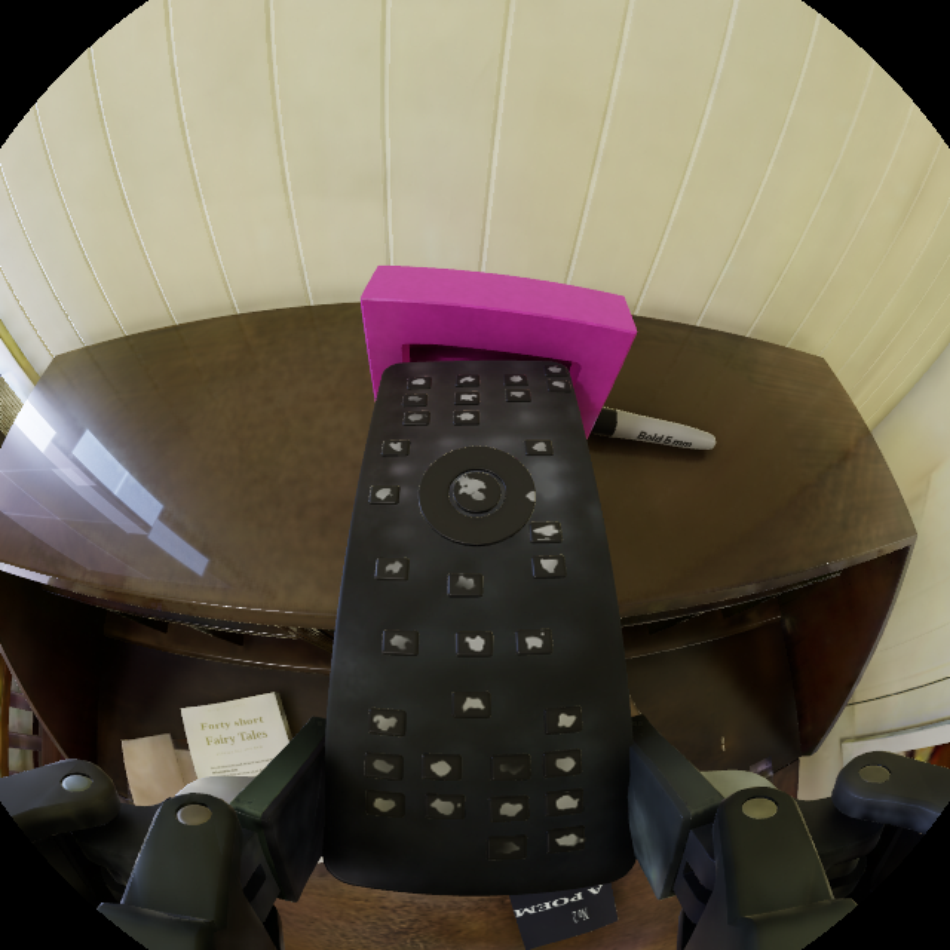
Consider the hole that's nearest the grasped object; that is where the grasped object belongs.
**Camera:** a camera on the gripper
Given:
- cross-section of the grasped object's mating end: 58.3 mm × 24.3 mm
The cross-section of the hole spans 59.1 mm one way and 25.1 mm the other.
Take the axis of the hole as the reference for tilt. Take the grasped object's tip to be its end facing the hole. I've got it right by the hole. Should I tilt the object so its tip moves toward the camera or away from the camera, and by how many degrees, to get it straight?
Tip toward the camera, 3°
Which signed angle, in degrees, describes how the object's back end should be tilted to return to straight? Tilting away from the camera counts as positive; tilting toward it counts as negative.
+3°
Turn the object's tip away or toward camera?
toward
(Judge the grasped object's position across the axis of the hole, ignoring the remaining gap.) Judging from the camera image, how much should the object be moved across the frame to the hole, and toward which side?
4.1 mm toward the right
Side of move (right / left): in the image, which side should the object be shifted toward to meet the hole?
Right
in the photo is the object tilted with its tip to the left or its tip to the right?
left
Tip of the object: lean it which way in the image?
Right
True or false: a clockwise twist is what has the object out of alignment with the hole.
False
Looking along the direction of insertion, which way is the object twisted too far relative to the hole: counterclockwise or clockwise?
counterclockwise
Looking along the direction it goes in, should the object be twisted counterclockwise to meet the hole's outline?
No.
